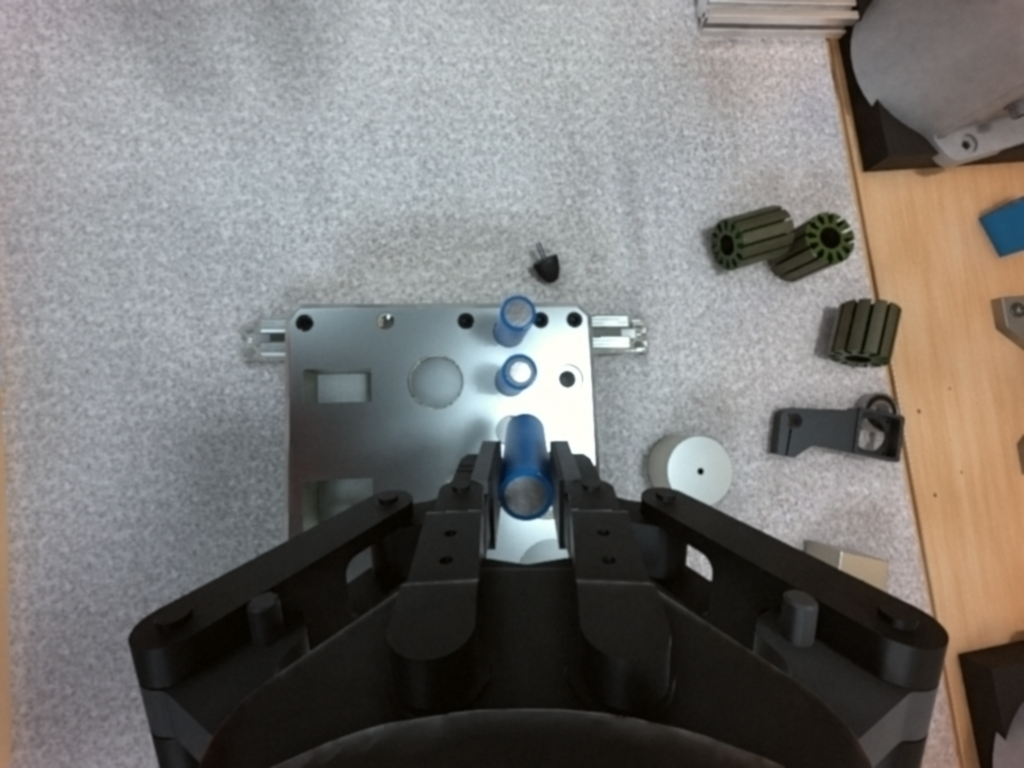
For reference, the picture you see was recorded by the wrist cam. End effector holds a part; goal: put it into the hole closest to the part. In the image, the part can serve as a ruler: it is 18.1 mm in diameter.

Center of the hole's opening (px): (512,430)
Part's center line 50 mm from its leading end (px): (525,478)
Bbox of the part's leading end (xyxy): [505, 412, 545, 449]
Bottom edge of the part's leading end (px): (525,449)
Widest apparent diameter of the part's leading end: 39 px
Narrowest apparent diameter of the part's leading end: 37 px
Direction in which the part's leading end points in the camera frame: [0.03, -0.22, 0.97]
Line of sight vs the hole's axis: 6°
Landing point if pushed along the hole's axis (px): (512,429)
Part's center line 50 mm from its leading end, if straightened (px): (545,433)

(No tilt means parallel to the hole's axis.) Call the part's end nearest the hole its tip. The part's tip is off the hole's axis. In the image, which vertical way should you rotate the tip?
Down

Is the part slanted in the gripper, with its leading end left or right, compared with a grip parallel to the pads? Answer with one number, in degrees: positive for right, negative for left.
0

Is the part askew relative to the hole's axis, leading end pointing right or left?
Right

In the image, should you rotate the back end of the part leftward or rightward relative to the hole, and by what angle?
Rightward, 7°

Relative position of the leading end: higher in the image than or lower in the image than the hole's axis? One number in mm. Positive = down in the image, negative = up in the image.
-1
